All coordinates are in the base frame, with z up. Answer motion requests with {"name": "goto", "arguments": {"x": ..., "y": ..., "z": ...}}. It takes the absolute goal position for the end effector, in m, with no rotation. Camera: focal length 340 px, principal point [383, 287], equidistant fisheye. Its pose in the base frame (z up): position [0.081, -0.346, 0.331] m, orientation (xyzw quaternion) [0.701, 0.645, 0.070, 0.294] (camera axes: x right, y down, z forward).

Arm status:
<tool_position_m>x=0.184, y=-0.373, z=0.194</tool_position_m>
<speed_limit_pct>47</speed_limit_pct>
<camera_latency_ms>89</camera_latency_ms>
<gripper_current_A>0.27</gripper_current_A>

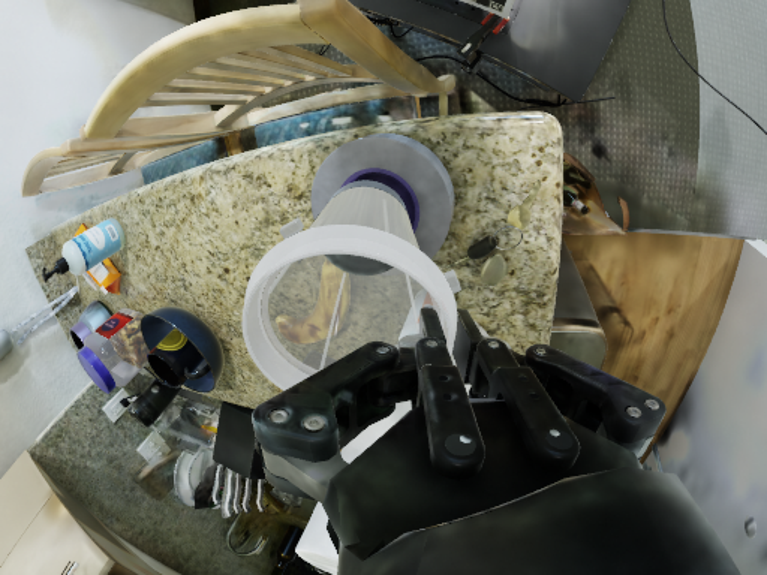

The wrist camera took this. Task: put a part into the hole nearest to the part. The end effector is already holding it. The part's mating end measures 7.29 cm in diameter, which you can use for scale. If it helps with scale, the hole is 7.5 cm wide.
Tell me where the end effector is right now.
x=0.184, y=-0.373, z=0.194

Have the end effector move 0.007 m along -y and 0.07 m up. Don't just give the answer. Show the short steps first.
Now at x=0.184, y=-0.373, z=0.194
Move by x=0.000, y=-0.007, z=0.070
x: 0.184 + 0.000 = 0.184
y: -0.373 - 0.007 = -0.380
z: 0.194 + 0.070 = 0.264
Answer: {"name": "goto", "arguments": {"x": 0.184, "y": -0.380, "z": 0.264}}
